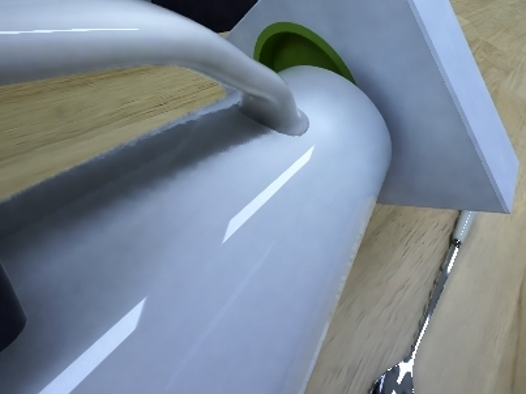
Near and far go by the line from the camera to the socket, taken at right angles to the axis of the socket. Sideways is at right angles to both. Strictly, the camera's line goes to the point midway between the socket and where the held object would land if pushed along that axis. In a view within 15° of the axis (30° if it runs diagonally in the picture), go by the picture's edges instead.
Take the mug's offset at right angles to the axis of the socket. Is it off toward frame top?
No
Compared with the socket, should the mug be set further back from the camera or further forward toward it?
Further back
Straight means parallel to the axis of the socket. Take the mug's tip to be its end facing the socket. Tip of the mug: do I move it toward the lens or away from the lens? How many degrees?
Toward the lens, 8°
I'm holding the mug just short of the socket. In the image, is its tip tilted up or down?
Up
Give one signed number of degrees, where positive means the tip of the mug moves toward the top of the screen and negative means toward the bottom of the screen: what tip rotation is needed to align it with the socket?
-6
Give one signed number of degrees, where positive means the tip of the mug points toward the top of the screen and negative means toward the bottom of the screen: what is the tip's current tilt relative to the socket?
6
